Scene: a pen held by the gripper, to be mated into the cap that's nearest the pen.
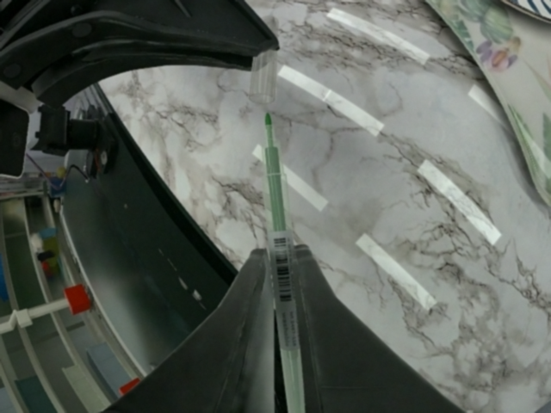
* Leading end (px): (267, 112)
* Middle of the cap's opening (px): (261, 98)
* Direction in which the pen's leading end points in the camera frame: [-0.10, -0.99, 0.05]
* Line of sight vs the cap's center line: 66 degrees
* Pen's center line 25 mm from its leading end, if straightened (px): (263, 171)
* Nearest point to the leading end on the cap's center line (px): (261, 104)
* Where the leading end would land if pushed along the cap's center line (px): (267, 107)
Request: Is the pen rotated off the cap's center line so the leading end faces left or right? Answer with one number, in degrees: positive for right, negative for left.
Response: -9
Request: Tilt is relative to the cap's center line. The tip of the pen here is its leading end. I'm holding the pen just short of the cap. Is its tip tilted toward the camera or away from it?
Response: Away from the camera.
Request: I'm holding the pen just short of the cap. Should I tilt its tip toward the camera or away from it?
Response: Toward the camera.
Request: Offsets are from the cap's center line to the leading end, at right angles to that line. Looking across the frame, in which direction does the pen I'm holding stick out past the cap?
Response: To the right.
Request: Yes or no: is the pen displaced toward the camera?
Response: No
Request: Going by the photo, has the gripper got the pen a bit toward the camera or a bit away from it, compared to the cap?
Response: A bit away from the camera, 8.6 mm.
